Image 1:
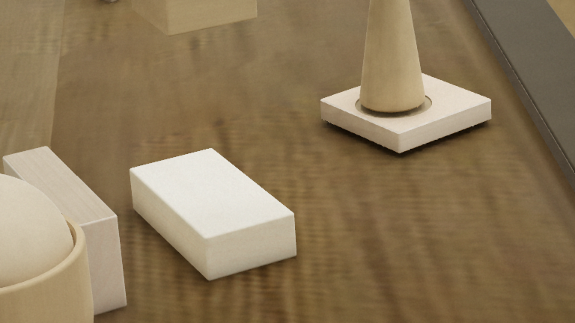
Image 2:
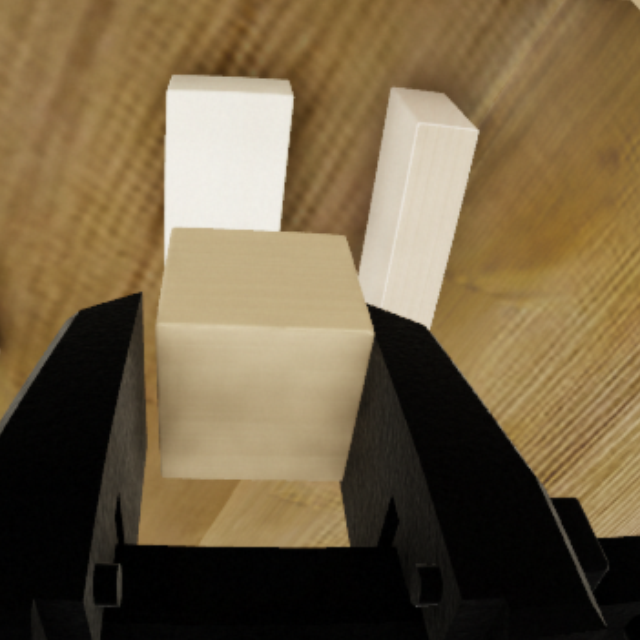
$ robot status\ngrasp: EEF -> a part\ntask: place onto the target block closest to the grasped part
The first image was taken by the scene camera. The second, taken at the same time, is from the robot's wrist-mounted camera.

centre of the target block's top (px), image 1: (208, 189)
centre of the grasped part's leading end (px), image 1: (194, 14)
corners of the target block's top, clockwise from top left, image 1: (127, 167), (212, 146), (295, 212), (204, 237)
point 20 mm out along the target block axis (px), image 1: (203, 130)
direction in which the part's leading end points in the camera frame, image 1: [0.04, 0.91, 0.42]
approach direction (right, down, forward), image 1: [0.06, 0.91, 0.41]
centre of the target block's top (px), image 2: (223, 204)
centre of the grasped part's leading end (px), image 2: (253, 302)
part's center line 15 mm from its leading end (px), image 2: (256, 355)
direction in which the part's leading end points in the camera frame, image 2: [-0.10, -0.65, 0.75]
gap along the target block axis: 62.2 mm
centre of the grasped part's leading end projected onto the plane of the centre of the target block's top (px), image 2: (245, 163)
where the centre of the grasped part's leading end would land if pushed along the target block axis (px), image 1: (210, 206)

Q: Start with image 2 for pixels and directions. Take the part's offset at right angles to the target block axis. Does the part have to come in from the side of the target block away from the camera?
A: No

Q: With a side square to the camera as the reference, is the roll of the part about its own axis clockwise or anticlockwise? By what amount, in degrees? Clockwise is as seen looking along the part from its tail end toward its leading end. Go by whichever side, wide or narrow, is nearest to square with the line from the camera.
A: 6° clockwise

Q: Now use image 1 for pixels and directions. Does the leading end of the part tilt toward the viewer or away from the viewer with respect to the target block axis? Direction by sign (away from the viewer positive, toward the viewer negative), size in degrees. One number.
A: 1
